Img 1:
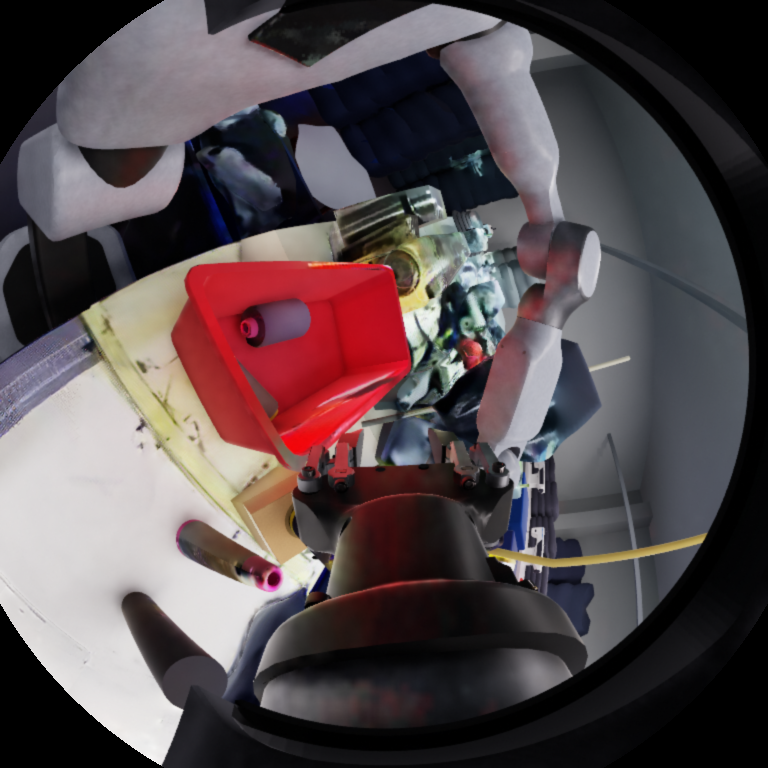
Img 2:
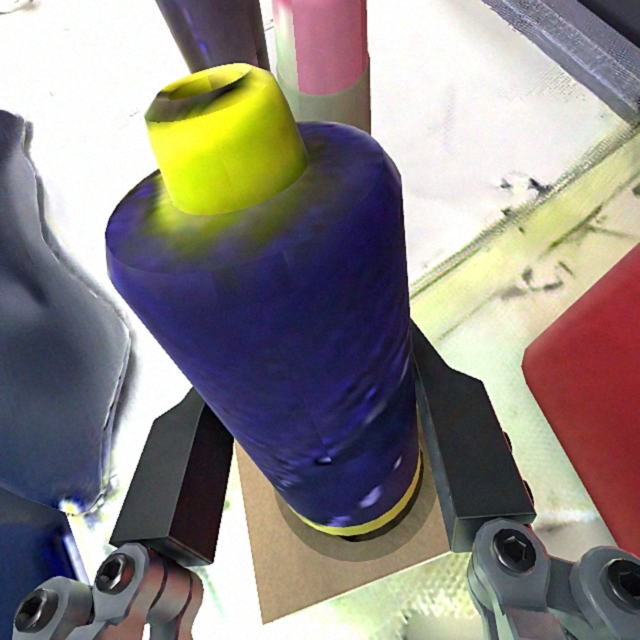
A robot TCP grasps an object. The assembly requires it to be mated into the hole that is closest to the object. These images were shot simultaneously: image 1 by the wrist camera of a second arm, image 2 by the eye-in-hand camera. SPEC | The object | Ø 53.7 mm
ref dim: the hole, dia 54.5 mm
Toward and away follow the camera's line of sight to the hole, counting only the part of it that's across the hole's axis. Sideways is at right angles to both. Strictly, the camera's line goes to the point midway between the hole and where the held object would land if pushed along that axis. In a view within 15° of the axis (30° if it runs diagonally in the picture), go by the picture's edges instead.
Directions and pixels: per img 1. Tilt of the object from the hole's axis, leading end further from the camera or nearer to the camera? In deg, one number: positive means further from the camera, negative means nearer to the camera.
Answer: +10
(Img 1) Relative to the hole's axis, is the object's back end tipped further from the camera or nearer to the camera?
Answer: nearer
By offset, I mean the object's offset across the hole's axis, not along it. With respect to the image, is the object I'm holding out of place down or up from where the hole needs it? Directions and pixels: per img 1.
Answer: down
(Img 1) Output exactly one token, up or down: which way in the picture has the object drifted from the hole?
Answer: down
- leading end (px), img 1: [309, 520]
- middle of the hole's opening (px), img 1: [307, 517]
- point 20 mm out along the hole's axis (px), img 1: [314, 523]
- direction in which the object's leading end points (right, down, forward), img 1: [-0.56, 0.02, 0.82]
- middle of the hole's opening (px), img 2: [350, 459]
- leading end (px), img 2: [345, 453]
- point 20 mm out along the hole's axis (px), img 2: [337, 446]
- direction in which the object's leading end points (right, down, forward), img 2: [0.20, 0.66, 0.72]
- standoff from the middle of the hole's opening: 7 mm
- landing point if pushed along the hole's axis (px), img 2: [349, 457]
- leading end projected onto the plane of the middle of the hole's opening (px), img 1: [306, 517]
